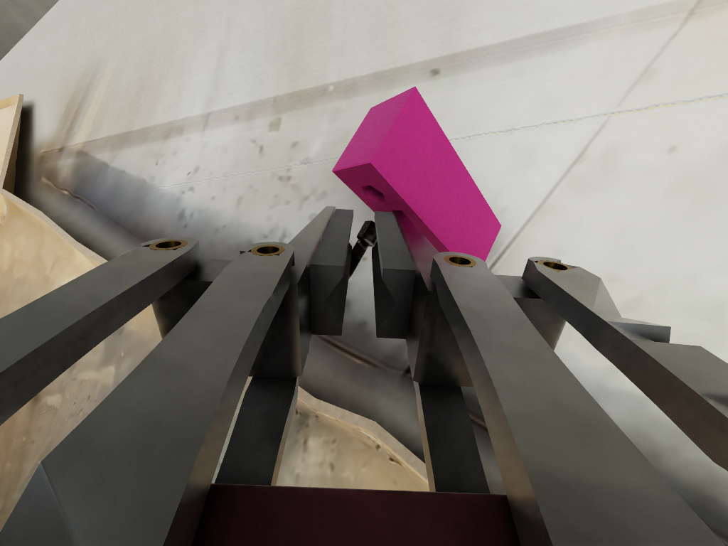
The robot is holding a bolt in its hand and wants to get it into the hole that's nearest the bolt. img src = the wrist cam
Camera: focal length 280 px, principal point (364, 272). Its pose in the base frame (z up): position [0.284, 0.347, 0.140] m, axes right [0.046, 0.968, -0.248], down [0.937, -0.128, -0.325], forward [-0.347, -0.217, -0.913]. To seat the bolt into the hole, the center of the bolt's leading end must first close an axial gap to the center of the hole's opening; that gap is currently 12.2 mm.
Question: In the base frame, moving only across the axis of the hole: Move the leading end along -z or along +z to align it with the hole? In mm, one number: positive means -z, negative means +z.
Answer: -4
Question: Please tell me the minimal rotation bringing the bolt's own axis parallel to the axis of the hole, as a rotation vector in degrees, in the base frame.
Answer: [2, 2, -2]
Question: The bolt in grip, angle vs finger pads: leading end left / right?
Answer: right
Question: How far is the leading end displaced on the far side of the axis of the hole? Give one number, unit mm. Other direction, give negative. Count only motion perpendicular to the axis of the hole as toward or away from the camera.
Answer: +1
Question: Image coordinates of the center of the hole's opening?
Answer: (373, 194)
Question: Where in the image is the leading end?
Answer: (374, 225)
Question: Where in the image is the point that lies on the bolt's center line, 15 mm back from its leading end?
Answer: (358, 254)
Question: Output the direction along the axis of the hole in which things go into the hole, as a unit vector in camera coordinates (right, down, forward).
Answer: [0.47, -0.86, 0.18]
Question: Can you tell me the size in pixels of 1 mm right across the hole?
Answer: 2.2
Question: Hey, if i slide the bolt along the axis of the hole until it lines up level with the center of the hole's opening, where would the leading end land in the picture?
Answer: (386, 203)
